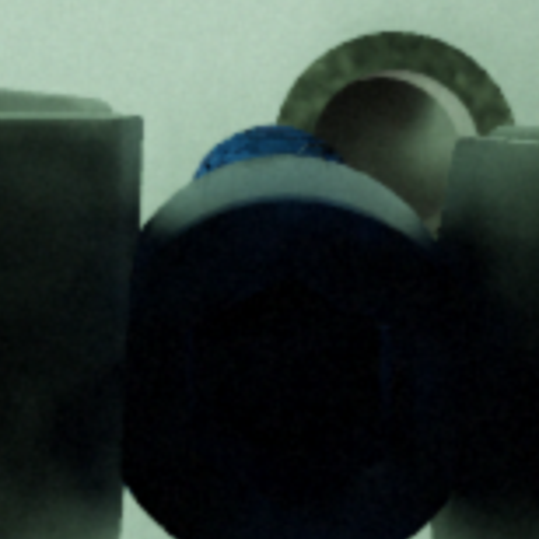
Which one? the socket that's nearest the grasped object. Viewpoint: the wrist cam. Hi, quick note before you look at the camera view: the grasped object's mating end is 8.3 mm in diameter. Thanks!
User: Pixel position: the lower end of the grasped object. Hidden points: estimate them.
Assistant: [272, 208]
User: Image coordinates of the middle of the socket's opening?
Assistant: [395, 154]
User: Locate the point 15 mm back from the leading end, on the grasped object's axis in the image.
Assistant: [277, 286]
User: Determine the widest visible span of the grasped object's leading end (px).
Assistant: 175
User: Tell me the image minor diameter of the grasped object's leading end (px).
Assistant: 170
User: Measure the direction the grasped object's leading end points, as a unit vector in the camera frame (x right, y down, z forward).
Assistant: [0.05, -0.08, 1.00]
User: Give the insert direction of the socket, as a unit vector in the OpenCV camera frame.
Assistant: [0.05, 0.09, 0.99]
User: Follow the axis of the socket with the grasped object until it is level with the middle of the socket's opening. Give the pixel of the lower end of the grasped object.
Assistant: [270, 204]
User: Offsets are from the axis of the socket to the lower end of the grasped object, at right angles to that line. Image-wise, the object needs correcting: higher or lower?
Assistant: Higher
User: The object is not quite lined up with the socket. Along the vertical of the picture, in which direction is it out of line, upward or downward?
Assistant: Downward
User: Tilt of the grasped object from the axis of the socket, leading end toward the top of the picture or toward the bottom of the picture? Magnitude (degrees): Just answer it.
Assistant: 10 degrees up
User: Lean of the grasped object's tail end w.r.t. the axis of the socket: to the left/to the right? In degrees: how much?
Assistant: 0 degrees
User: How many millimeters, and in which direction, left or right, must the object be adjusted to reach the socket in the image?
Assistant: 6.5 mm, right
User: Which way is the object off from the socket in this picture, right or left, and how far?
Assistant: Left, 6.5 mm
